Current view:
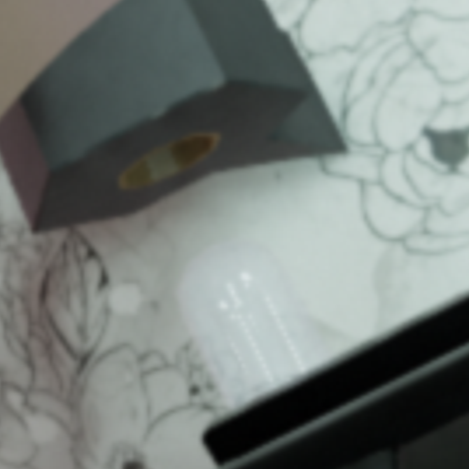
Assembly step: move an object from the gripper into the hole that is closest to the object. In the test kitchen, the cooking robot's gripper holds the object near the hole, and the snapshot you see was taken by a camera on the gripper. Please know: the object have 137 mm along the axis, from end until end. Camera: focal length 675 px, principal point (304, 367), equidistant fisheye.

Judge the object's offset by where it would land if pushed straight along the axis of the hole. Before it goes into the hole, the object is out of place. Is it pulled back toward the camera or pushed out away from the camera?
Pulled back
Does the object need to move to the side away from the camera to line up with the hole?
Yes
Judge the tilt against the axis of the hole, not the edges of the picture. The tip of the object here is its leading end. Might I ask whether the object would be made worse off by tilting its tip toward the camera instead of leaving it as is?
No
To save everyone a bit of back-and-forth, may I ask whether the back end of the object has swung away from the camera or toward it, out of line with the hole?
Toward
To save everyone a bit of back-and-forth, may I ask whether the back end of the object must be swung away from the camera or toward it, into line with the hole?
Away
